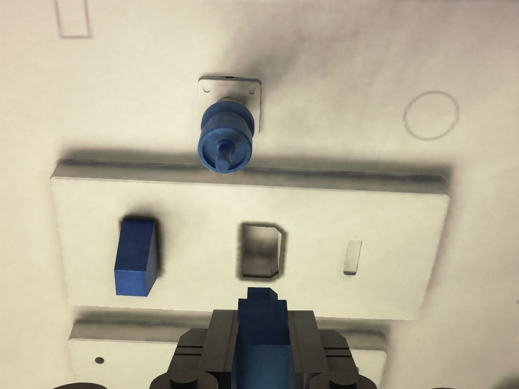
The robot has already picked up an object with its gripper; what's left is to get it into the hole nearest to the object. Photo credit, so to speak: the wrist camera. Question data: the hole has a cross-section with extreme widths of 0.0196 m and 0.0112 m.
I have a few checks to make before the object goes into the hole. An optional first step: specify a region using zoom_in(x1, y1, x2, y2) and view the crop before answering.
zoom_in(110, 79, 420, 389)
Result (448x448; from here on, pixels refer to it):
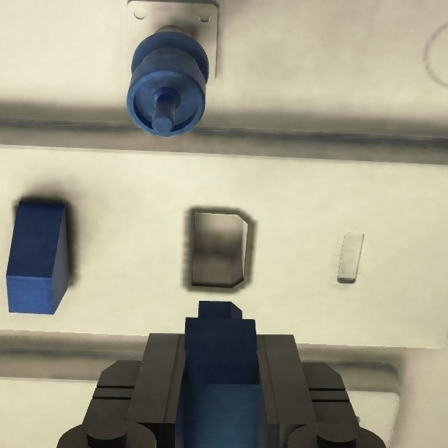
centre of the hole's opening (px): (219, 251)
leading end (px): (219, 338)
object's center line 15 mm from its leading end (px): (219, 392)
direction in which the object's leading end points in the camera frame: [0.00, -0.43, 0.90]
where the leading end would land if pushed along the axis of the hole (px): (219, 238)
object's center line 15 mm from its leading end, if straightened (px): (220, 401)

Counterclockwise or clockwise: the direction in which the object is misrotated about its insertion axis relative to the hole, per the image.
counterclockwise

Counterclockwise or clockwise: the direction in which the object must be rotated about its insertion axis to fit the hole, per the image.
clockwise

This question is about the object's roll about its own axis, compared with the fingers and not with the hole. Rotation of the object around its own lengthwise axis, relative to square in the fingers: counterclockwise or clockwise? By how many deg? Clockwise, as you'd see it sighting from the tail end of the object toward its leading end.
0°

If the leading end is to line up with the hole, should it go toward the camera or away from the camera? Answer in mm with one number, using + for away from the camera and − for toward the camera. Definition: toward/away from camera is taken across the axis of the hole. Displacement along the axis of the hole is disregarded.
3.5

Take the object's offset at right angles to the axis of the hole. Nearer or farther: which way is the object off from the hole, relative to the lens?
Nearer

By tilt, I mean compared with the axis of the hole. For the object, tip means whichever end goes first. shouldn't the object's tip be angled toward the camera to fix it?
yes
